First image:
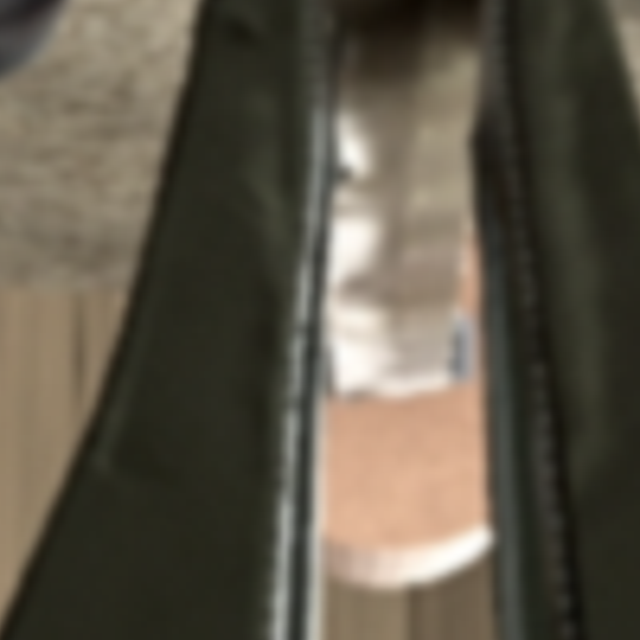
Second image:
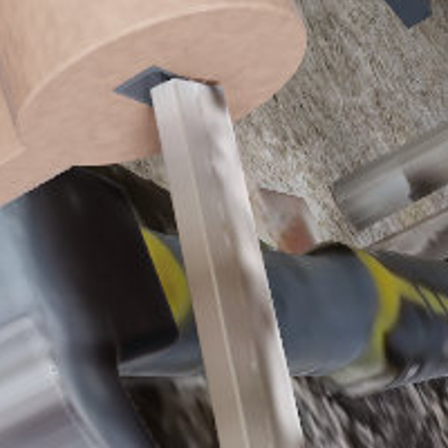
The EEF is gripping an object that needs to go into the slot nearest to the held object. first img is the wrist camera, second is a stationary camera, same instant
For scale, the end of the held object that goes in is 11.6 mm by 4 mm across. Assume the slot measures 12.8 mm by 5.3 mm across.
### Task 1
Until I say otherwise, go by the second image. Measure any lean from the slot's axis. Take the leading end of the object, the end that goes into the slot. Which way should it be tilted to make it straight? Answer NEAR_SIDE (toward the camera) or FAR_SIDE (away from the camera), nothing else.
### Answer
FAR_SIDE

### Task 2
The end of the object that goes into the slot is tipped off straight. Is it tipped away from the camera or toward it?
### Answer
toward

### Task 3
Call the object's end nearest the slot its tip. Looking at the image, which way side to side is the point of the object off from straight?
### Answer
Right

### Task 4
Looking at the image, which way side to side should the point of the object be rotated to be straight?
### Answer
Left

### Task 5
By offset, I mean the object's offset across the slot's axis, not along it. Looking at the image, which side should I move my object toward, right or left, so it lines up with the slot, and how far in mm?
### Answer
Left, 3 mm

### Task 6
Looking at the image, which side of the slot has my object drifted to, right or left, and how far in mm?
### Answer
Right, 3 mm

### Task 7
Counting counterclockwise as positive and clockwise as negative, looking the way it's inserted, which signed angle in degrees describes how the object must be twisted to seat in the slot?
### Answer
-7°
